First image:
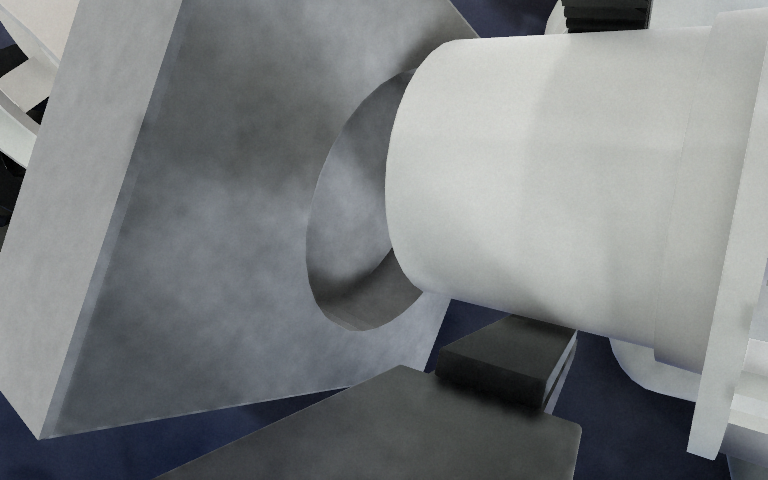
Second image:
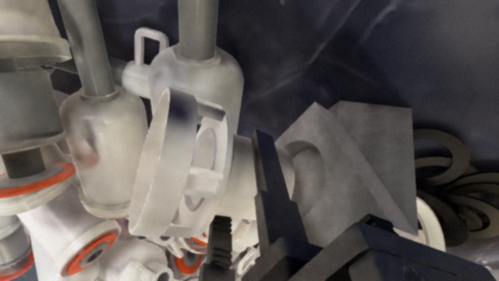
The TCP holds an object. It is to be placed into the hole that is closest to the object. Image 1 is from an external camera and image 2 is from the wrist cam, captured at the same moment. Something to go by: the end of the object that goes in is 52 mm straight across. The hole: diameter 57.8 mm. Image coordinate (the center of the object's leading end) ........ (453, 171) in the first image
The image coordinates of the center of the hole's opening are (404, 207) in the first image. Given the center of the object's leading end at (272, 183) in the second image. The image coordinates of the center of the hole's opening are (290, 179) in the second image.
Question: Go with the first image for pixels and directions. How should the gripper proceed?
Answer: Tilt the object's tail end 10 degrees toward the bottom of the picture, pivoting on its leading end. Shift the object 10.4 mm toward the bottom of the picture and 3.0 mm toward the viewer. Then guide it straight in.
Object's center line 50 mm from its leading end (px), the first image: (735, 200)
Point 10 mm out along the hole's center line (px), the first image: (443, 221)
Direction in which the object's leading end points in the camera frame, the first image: [-0.82, -0.16, 0.54]
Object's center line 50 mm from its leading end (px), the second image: (204, 169)
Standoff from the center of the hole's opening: 6.7 mm
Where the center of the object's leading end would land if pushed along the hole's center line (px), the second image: (279, 186)
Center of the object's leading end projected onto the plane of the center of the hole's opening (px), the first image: (427, 164)
